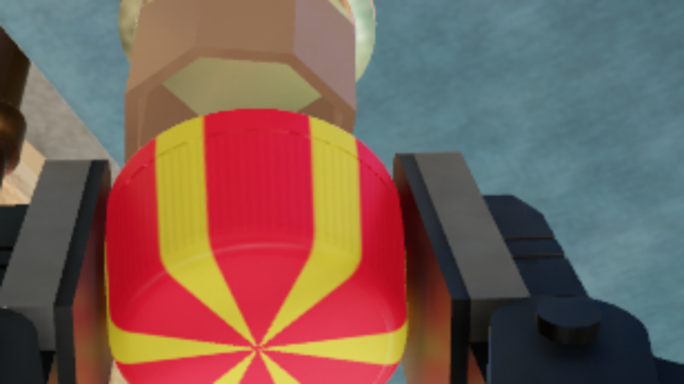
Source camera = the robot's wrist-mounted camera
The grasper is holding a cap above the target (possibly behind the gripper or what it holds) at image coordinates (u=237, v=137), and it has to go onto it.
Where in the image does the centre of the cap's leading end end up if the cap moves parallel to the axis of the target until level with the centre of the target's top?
(254, 187)
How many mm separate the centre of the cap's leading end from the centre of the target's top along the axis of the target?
5.1 mm
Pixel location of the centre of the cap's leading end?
(252, 221)
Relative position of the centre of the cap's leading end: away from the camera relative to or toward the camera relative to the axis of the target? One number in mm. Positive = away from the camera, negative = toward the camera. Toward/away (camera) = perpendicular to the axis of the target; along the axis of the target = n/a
7.3
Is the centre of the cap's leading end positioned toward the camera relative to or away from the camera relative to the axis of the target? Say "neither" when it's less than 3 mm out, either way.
Away
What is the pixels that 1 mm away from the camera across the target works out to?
6.9
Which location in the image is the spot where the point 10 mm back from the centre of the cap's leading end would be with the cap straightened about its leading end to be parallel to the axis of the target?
(248, 291)
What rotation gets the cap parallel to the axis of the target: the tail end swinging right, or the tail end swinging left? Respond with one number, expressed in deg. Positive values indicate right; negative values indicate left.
-4.1
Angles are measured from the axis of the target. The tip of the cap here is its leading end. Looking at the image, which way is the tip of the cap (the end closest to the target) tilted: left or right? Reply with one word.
left
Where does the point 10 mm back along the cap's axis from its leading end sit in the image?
(255, 288)
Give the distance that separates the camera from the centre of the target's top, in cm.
15.6 cm
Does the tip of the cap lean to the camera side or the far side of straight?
It leans to the far side, by 2.7°.
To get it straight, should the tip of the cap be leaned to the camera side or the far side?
Lean it 2.7° to the camera side.
